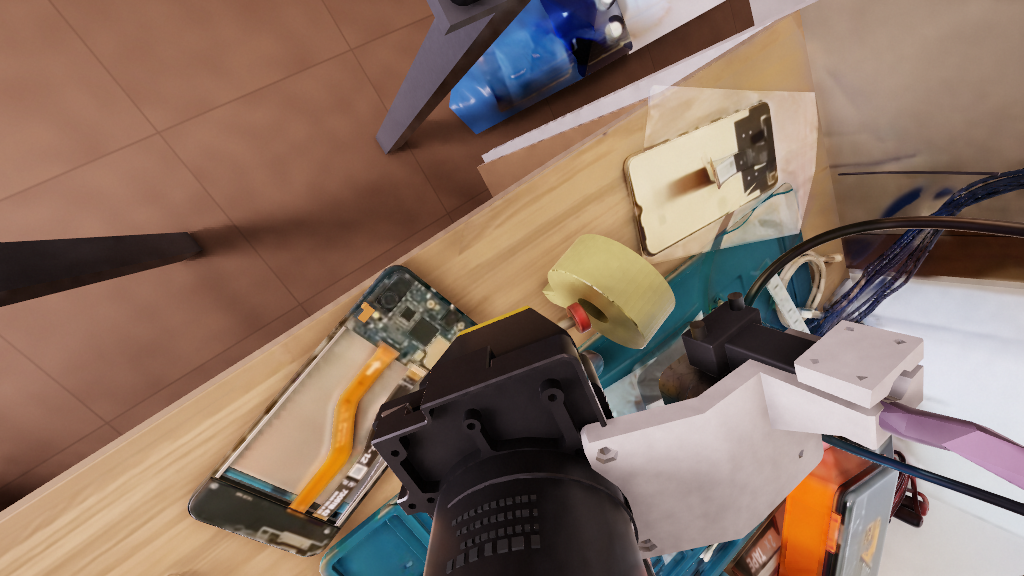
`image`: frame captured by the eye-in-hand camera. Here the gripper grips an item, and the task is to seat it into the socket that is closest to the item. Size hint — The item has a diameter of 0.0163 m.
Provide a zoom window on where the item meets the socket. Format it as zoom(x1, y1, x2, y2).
zoom(550, 250, 650, 350)
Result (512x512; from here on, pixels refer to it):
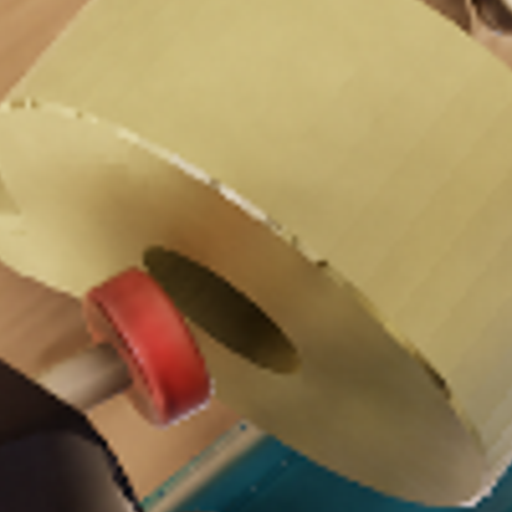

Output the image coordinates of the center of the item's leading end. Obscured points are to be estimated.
[173, 333]

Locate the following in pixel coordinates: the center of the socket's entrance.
[220, 311]

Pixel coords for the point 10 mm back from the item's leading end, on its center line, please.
[89, 378]

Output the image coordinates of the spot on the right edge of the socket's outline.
[299, 373]

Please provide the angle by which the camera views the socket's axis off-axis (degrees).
74

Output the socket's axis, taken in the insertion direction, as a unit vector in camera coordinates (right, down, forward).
[0.65, -0.74, 0.19]

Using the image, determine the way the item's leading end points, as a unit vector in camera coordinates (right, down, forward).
[0.88, -0.46, 0.09]

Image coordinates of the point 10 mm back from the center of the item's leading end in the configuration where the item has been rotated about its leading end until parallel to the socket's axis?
[114, 406]

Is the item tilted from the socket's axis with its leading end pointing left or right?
Right

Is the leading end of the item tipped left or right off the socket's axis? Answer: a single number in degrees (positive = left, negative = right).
-22

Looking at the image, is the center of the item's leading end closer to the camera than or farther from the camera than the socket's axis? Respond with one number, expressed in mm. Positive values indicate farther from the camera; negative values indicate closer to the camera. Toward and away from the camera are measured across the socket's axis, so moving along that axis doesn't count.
0

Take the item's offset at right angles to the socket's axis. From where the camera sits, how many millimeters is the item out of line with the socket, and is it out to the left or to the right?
2 mm, to the left

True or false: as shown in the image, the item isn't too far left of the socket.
False
